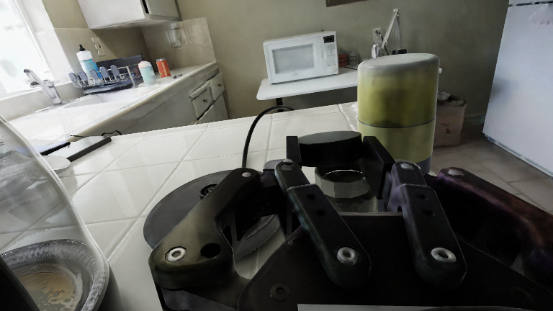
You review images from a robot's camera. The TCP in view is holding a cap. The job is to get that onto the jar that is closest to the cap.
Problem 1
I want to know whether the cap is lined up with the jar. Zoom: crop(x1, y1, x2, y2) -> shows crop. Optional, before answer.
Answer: crop(250, 70, 410, 230)
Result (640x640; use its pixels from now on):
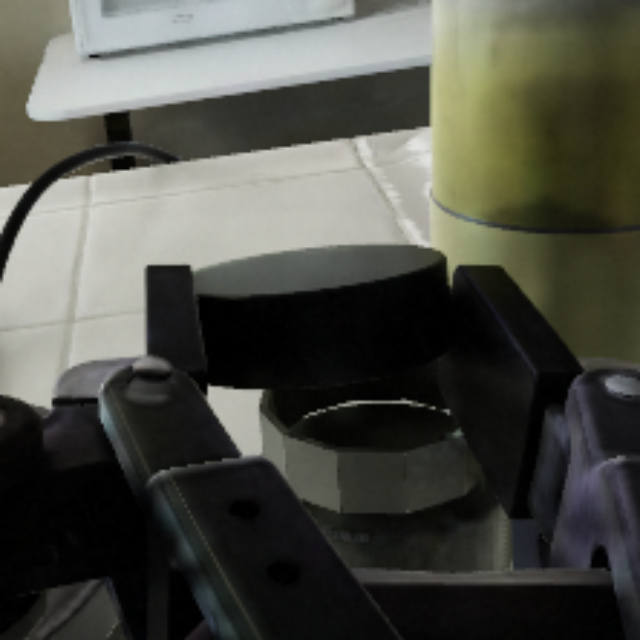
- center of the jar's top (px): [374, 392]
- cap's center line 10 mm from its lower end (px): [305, 294]
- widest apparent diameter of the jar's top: 235 px
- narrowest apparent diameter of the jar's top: 111 px
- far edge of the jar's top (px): [368, 341]
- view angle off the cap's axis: 76°
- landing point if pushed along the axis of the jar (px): [315, 403]
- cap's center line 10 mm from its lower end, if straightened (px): [306, 298]

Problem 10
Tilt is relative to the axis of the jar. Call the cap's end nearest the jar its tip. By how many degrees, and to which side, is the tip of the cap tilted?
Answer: 2° to the right

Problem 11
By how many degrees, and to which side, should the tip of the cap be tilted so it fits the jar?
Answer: 2° to the left

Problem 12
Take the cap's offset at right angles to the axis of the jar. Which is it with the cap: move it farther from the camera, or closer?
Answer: Move it farther from the camera, 2.7 mm.

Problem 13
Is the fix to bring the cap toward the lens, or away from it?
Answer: Away from the lens, 2.7 mm.

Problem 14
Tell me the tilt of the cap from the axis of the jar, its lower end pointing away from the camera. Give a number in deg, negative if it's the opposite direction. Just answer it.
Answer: -13

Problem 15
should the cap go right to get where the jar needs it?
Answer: yes

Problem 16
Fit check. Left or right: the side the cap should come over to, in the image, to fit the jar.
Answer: Right
